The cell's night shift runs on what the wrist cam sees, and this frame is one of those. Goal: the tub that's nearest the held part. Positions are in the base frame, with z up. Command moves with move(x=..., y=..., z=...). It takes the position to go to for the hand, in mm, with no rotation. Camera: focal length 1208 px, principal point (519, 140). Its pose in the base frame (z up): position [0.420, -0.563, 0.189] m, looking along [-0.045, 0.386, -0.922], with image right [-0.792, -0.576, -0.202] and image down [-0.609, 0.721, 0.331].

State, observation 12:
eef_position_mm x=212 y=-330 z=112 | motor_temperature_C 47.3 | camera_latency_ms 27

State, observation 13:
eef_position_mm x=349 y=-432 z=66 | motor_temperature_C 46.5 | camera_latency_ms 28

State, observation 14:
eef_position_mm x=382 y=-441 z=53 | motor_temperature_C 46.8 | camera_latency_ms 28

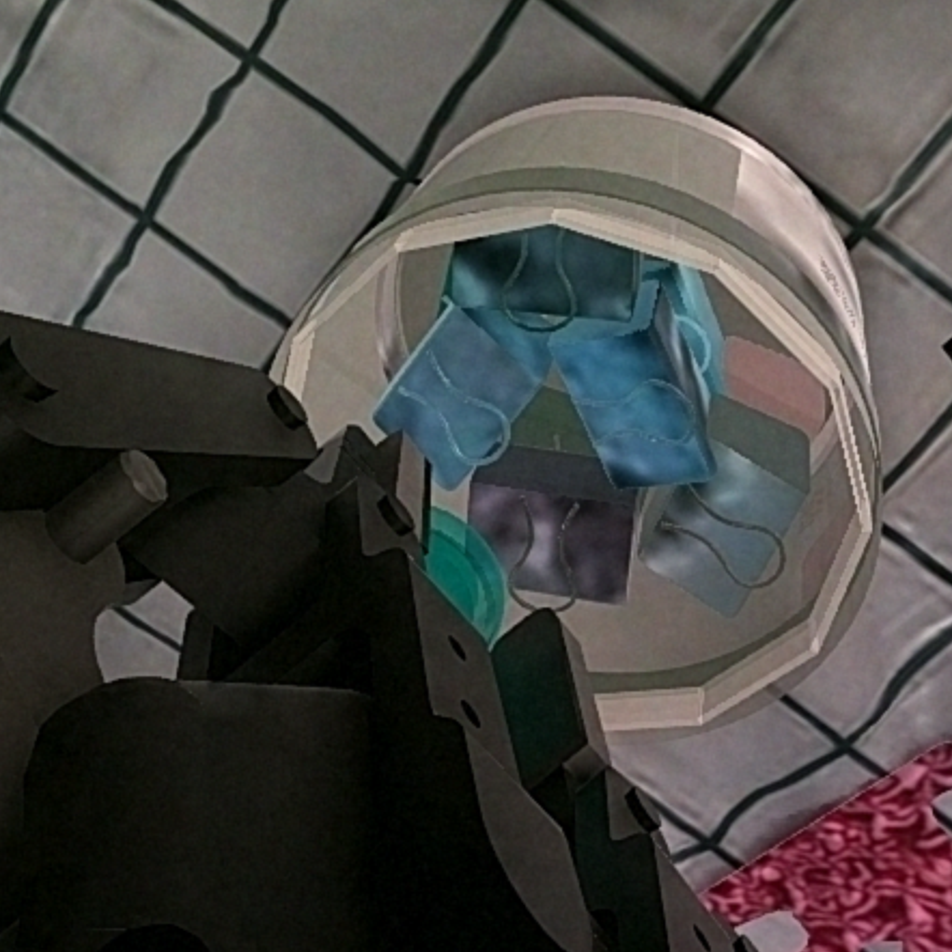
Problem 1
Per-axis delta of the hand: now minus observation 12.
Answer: x=170 y=-111 z=-59

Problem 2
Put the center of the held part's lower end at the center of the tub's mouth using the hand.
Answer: move(x=371, y=-460, z=39)
